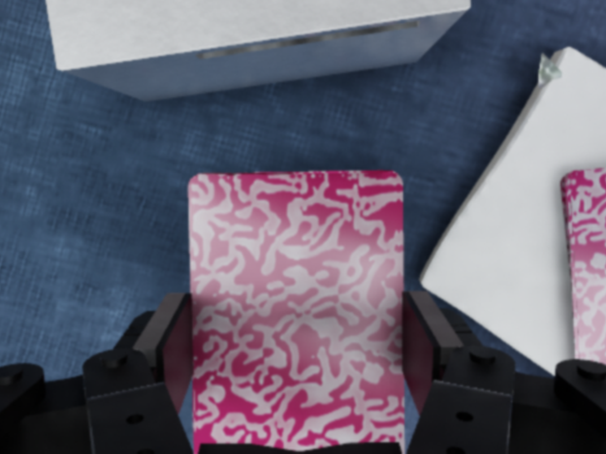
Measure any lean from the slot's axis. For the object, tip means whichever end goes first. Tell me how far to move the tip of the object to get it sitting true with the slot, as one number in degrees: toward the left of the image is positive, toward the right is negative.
7°
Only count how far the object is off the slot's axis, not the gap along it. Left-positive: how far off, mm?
7.7 mm
